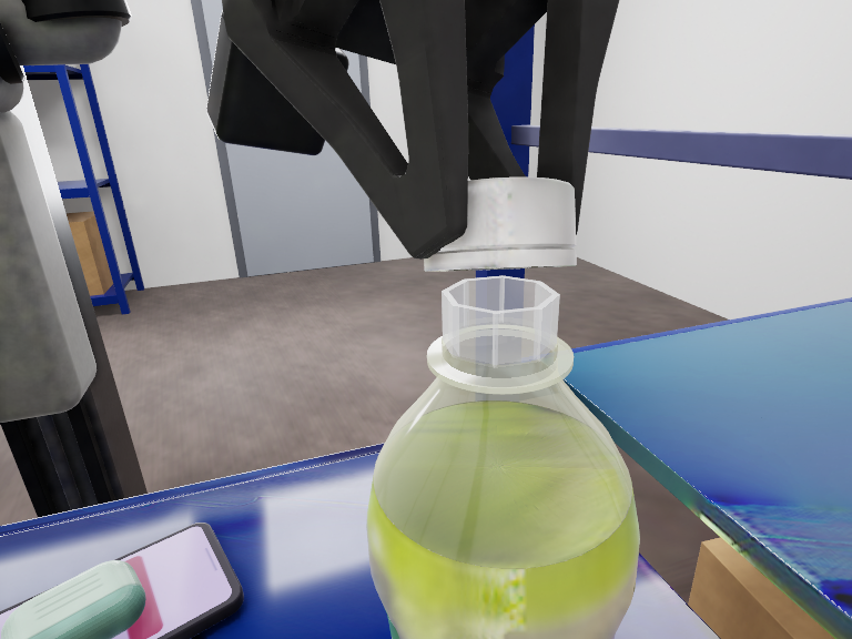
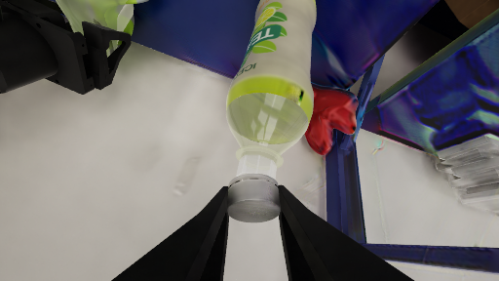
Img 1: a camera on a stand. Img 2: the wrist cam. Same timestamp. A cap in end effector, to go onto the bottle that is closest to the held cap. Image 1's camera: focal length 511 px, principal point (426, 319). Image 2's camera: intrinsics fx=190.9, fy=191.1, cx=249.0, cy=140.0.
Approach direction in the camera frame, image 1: [0.03, 0.93, 0.37]
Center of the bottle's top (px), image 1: (499, 292)
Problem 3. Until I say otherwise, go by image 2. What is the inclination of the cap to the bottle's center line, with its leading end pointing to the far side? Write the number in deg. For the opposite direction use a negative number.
14
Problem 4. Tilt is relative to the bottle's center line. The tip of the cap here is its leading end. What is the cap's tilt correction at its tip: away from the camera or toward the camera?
The tip needs 14° toward the camera.
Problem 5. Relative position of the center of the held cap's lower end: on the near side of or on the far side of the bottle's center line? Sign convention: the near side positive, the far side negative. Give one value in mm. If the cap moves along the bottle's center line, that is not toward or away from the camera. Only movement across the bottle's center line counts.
0.0
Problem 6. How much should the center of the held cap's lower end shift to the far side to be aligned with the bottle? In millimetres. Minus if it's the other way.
0.0
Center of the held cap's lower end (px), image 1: (498, 268)
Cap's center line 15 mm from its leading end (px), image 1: (497, 195)
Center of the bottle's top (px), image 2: (255, 179)
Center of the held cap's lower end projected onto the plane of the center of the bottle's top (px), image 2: (254, 179)
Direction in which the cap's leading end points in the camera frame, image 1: [0.04, 1.00, 0.08]
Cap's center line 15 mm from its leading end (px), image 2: (253, 211)
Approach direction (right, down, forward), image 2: [0.18, -0.85, 0.50]
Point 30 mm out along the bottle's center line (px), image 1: (503, 143)
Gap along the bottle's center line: 5.4 mm
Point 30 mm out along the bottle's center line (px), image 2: (246, 231)
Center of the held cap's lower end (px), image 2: (253, 187)
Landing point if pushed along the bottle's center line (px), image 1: (498, 293)
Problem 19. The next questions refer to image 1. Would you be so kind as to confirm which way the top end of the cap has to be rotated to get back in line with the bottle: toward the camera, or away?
Toward
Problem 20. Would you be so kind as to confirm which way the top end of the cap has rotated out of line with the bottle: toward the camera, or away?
Away
